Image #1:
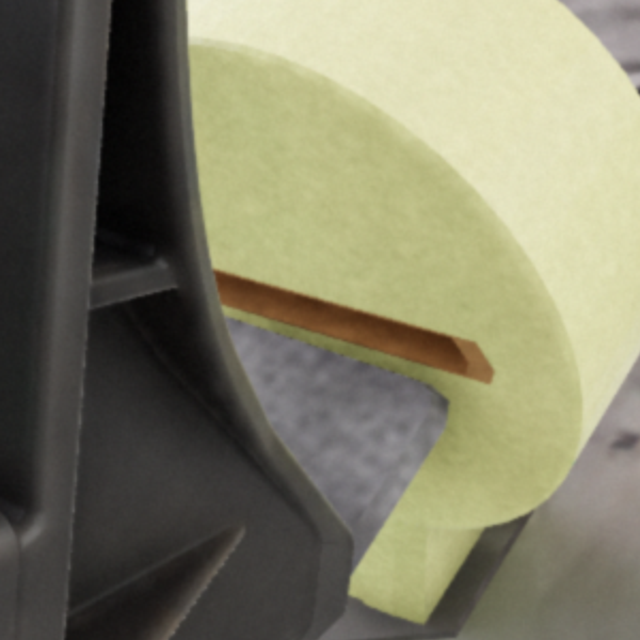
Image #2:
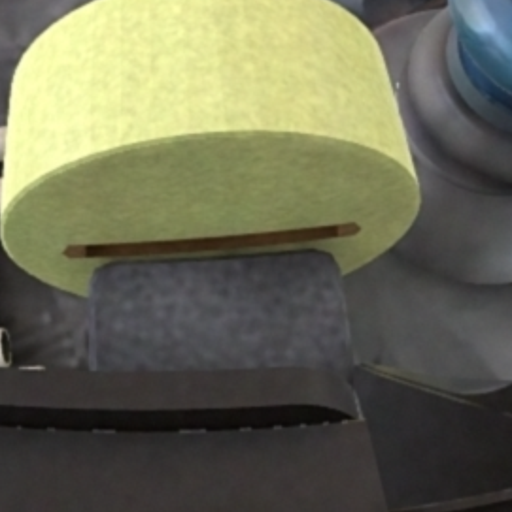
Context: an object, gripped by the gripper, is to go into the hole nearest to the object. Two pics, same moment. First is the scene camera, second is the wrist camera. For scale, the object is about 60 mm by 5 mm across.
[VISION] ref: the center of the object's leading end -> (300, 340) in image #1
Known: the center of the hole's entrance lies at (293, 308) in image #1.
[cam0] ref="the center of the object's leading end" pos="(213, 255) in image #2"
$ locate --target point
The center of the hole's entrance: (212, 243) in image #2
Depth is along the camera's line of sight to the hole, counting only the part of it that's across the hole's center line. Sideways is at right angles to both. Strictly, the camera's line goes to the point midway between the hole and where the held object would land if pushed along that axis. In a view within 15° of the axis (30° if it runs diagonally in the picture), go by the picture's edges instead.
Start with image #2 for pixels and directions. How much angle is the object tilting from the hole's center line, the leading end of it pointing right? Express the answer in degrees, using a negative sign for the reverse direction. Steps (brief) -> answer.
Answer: Leading end at (213, 255)
20 mm back along its center line: (219, 336)
If it were straight, that would be at (221, 334)
The difference has a component of 1.3 px left
At about 4.42 px/mm, that's 1.3 / 4.42 = 0.3 mm
Its tail end leans asin(0.3 / 20) = 1° that way, so its leading end points right
So: +1
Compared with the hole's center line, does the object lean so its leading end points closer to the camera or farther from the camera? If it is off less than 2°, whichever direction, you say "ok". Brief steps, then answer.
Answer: If it were straight, the object would be seen about 68° from end-on
It's seen about 73° from end-on
Its tail end leans 73 - 68 = 5° farther from the camera, so its leading end points closer to the camera
So: Closer
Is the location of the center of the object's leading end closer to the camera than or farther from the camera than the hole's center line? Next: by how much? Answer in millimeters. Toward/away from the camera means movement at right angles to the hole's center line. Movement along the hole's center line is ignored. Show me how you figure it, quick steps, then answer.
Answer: Image #2: leading end at (213, 255), hole at (212, 243)
Image #1: leading end at (300, 340), hole at (293, 308)
Let g be the gap along the axis, d the offset away from image #2's camera, and s the offset to the right in image #2
s ≈ -0.1 mm
In image #2 it looks 3.0 mm out along the axis: 0.92 g + 0.39 d = 3.0
In image #1 it looks 4.0 mm across the axis (right is positive): 0.66 d + 0.75 s = 4.0
Solving: g = 0.6 mm, d = 6.2 mm
So: 6.2 mm farther
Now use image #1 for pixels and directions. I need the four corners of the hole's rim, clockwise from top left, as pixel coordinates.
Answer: (138, 249), (464, 341), (471, 376), (150, 281)
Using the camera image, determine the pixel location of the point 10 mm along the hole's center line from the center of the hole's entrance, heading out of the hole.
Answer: (257, 350)
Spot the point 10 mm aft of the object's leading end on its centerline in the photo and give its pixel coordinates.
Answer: (265, 386)
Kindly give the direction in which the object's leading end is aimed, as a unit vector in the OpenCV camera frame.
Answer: [0.51, -0.66, 0.56]
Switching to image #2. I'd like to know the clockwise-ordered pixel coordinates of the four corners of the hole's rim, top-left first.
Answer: (77, 245), (346, 223), (342, 236), (82, 257)
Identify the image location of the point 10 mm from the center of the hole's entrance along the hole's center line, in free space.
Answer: (216, 283)
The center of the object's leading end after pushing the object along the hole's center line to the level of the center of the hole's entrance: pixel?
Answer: (213, 253)
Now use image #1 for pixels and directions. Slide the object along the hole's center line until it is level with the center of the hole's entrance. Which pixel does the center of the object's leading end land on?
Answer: (302, 337)
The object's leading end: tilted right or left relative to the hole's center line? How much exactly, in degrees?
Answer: 3° left
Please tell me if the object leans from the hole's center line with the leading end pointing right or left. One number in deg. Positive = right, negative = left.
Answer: -3
